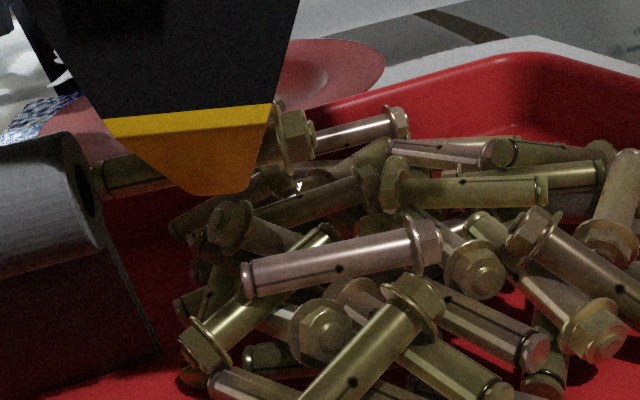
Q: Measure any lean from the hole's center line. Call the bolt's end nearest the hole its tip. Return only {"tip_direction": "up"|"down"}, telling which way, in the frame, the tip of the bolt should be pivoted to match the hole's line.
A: {"tip_direction": "down"}
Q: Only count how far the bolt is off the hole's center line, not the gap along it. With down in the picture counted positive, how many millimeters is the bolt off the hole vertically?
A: -1.4 mm
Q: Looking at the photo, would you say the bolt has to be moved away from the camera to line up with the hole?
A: No
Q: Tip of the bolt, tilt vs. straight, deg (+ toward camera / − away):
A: -11.3°
